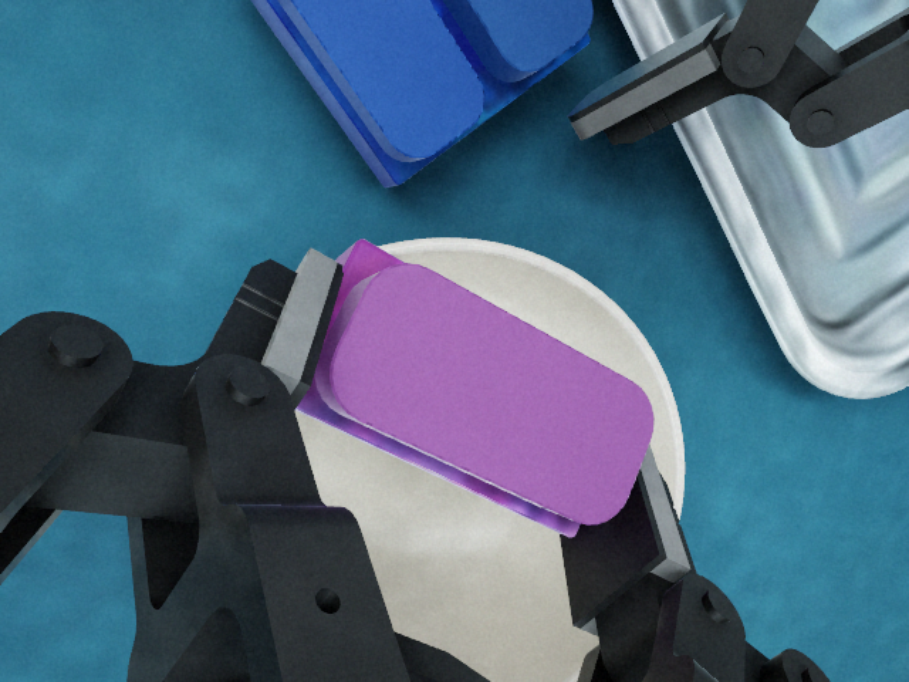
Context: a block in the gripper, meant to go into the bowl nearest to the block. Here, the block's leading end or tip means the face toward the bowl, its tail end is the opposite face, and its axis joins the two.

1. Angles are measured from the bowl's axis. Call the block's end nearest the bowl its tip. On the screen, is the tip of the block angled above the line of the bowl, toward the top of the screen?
No
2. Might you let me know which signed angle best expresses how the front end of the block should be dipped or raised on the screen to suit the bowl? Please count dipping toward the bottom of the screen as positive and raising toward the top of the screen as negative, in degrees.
-12°
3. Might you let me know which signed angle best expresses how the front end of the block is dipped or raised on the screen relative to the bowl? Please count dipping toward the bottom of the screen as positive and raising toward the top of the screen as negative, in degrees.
+12°
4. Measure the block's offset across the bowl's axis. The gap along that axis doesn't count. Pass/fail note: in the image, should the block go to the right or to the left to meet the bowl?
To the right
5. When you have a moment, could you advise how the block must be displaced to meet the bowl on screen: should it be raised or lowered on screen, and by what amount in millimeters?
Lowered, 28.2 mm
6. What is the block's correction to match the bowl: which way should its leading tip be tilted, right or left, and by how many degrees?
Right, 7 degrees
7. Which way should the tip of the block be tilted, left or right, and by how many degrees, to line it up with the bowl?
Right, 7 degrees
